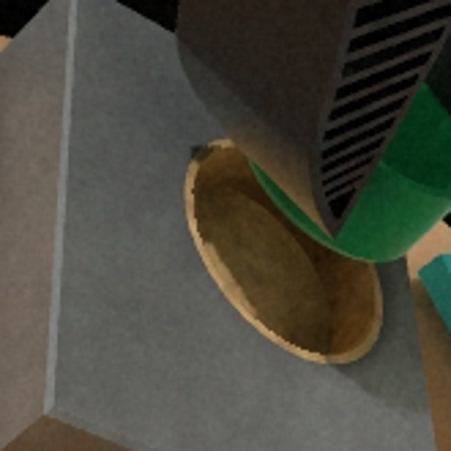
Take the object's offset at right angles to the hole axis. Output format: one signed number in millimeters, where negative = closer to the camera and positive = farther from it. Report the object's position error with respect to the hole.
10.1
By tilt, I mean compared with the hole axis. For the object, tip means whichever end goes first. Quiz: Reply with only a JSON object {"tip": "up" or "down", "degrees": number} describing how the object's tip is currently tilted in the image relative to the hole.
{"tip": "down", "degrees": 6}
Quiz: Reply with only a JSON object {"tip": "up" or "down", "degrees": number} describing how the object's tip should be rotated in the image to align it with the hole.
{"tip": "up", "degrees": 6}
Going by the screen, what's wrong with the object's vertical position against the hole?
It's high
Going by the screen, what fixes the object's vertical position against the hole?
Bring it lower
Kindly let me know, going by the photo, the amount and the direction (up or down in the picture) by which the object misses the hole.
Up, 3.9 mm
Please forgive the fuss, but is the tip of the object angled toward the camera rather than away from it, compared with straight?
Yes
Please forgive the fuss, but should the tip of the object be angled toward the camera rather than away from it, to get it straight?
No
